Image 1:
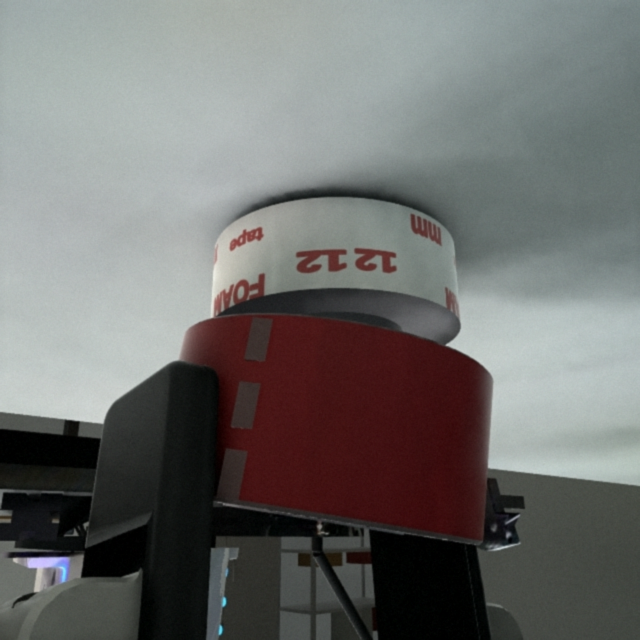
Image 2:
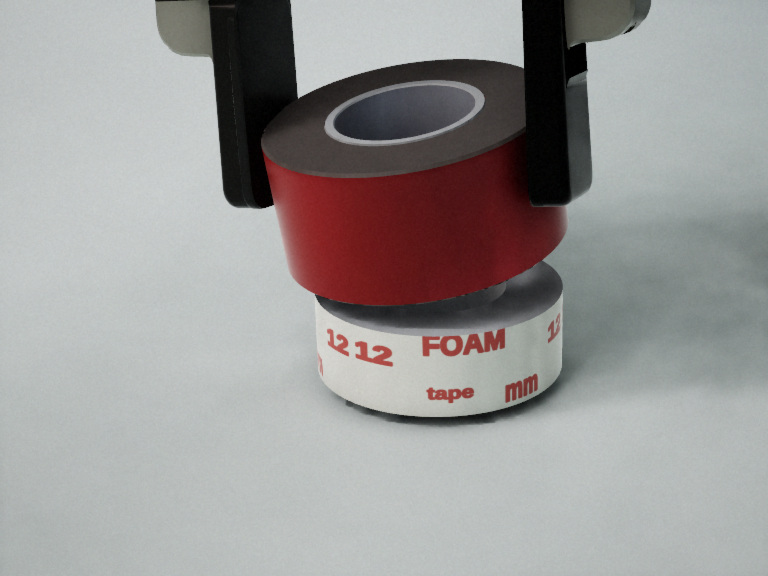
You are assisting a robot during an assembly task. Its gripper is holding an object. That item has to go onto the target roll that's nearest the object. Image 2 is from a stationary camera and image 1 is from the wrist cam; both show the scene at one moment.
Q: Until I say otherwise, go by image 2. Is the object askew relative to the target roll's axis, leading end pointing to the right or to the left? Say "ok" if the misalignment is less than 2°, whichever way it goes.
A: Right
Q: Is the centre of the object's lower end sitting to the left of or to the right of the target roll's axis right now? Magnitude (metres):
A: Left, 0.002 m
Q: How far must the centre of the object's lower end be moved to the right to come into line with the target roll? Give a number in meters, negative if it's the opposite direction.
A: 0.002
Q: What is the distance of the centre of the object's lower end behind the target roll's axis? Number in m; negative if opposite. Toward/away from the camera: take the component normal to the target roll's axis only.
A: 0.005
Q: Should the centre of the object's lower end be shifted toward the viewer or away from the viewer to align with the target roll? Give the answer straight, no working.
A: Toward
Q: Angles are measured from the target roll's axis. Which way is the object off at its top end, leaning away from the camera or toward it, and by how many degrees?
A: Toward the camera, 4°
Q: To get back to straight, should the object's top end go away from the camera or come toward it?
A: Away
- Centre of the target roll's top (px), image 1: (334, 334)
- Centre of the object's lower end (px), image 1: (335, 366)
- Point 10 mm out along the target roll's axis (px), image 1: (335, 387)
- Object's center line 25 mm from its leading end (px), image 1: (312, 515)
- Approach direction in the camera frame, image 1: [0.00, -0.94, 0.33]
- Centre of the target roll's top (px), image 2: (438, 285)
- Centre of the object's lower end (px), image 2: (425, 238)
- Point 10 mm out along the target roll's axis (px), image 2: (437, 234)
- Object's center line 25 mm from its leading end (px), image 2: (403, 114)
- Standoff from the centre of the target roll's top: 0.007 m
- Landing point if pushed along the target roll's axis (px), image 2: (426, 275)
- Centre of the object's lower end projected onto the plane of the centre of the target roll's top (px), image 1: (335, 325)
